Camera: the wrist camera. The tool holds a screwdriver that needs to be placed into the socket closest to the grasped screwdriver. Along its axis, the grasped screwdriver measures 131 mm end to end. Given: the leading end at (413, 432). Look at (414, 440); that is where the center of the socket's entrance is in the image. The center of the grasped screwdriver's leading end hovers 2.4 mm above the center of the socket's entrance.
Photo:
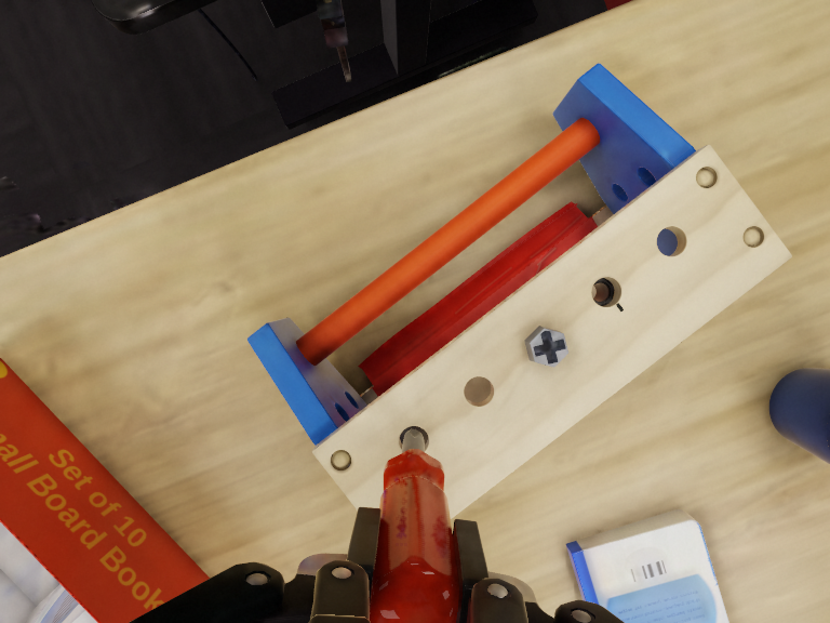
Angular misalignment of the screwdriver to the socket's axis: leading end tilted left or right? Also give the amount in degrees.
0°

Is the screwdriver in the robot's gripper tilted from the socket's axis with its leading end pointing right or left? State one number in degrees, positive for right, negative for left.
0

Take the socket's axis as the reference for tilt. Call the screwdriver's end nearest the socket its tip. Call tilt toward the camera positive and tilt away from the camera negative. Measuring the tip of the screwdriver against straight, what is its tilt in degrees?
+5°

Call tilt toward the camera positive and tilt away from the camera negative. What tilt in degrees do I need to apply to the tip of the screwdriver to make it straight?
-5°

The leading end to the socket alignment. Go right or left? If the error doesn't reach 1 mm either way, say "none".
none

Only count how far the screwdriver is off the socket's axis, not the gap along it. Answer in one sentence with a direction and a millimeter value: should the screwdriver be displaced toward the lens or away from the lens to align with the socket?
It should be displaced 4.8 mm away from the lens.

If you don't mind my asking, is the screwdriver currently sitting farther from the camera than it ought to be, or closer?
closer
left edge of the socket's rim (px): (399, 441)
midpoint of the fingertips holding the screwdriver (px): (414, 542)
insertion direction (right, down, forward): [-0.01, -0.04, 1.00]
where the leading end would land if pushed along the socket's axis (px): (413, 431)
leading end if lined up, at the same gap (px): (414, 442)
